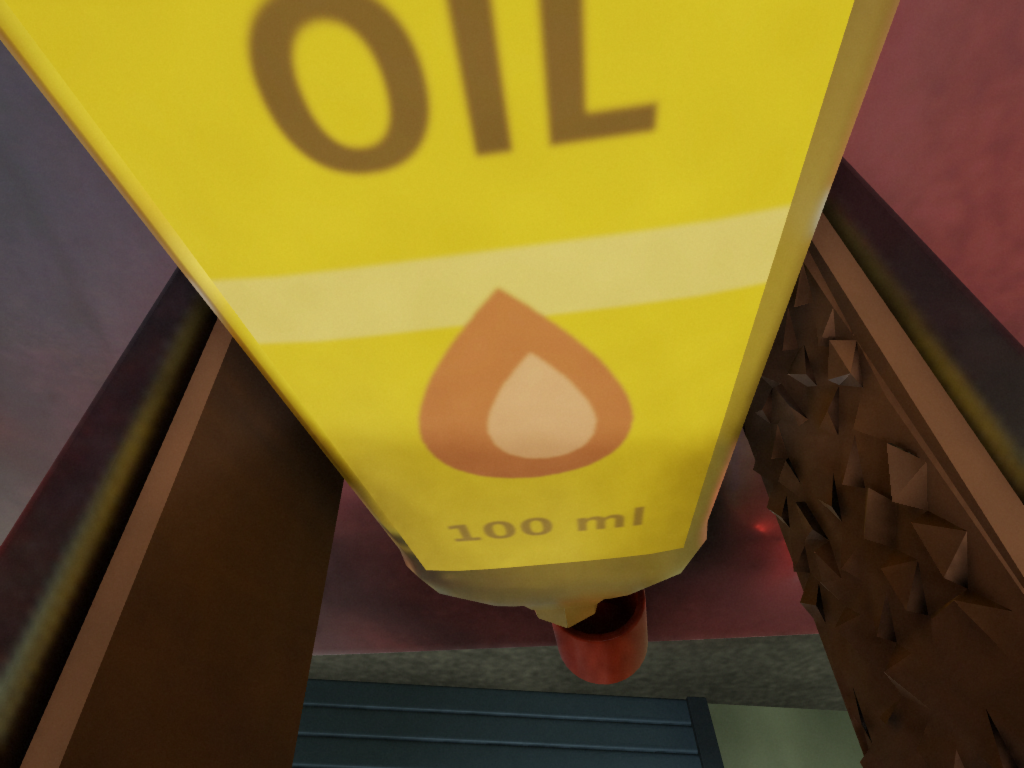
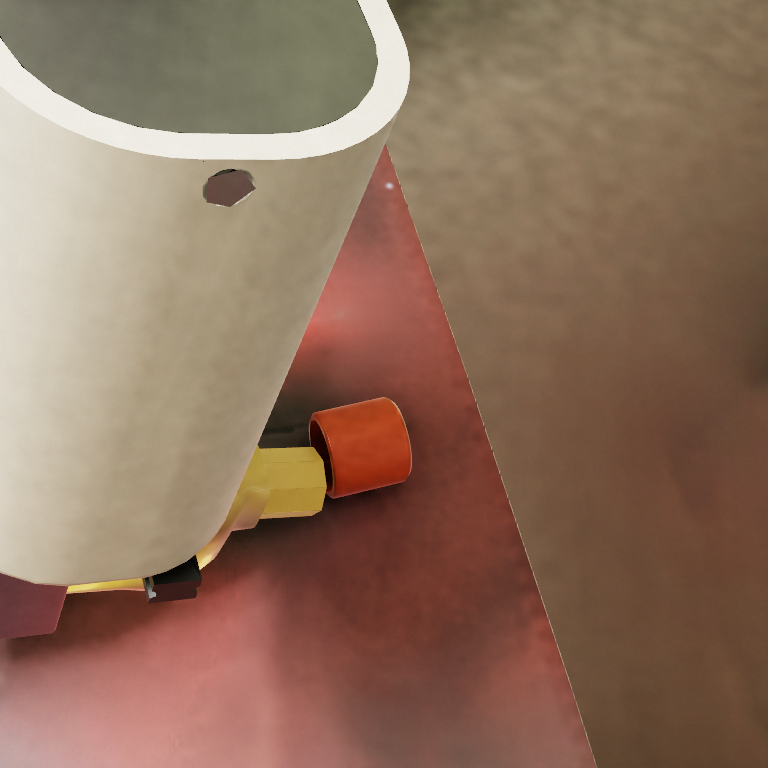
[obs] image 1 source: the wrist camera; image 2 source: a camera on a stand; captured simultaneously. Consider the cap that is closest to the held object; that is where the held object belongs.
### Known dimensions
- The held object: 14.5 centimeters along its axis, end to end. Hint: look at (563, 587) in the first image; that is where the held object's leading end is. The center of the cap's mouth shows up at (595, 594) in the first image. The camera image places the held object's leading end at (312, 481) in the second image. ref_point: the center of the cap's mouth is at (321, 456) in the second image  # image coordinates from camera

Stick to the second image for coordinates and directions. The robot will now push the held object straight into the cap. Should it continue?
No. Swing the held object's back end 10° toward the bottom of the picture and 12° further from the camera, pivoting on its leading end. Shift the held object 5.1 mm toward the top of the picture and 3.4 mm further from the camera. Then push it straight in.
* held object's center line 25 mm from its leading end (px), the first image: (555, 542)
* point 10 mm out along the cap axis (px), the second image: (279, 466)
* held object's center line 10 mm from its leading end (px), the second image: (271, 483)
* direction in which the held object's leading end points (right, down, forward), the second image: [0.89, -0.01, 0.45]
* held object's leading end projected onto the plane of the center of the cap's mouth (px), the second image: (329, 477)
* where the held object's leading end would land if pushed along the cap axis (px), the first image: (565, 598)
